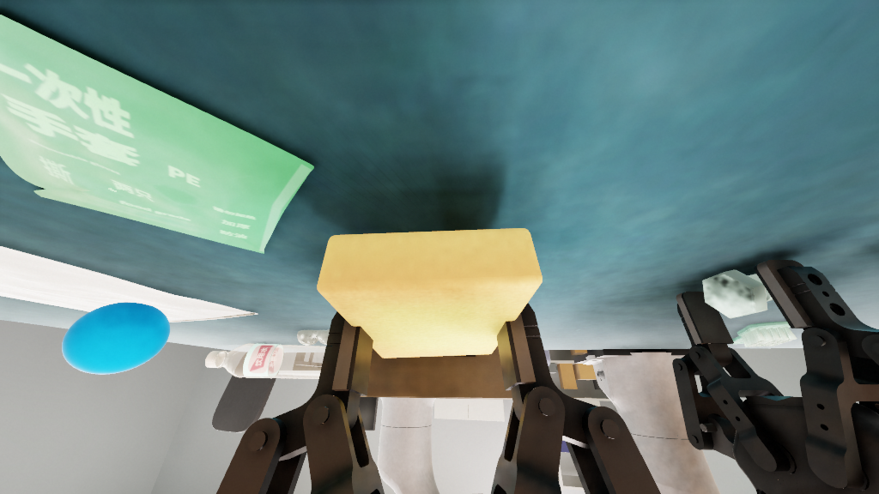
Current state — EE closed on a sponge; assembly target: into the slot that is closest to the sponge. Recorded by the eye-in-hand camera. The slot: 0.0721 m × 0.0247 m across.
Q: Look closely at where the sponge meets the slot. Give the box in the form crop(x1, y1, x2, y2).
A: crop(300, 220, 540, 460)
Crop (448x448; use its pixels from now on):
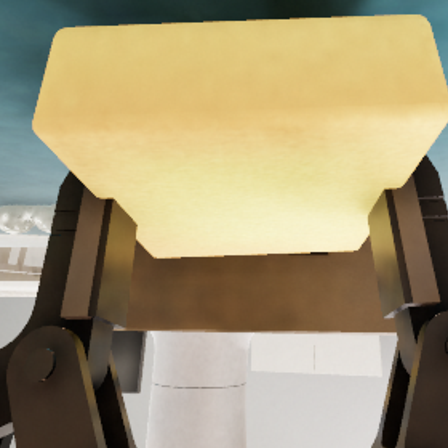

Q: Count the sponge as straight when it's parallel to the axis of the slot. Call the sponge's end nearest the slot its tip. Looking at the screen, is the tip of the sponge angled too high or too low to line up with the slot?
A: Too low

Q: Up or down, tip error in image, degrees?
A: Down 5°

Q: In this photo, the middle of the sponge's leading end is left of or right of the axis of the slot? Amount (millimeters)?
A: right, 6.3 mm

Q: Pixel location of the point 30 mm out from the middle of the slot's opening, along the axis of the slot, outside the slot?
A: x=237, y=205

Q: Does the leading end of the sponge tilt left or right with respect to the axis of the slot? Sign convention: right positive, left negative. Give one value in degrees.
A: 0

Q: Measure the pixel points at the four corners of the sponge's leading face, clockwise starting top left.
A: x=158, y=196, x=351, y=189, x=360, y=251, x=152, y=258

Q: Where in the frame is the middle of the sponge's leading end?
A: x=255, y=222

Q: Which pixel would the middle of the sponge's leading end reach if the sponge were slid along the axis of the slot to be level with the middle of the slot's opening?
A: x=258, y=235

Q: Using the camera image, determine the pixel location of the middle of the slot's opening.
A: x=242, y=220

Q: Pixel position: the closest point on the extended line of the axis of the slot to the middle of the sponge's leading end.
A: x=237, y=205

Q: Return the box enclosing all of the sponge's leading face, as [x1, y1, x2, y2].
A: [152, 189, 360, 258]

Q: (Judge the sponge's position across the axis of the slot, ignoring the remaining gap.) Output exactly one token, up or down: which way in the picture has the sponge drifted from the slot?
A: down

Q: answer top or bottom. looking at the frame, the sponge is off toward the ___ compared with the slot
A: bottom

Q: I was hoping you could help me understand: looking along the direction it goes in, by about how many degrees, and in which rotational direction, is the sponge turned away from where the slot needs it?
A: 3° counterclockwise

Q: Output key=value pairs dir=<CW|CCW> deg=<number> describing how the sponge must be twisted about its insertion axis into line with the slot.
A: dir=CW deg=3
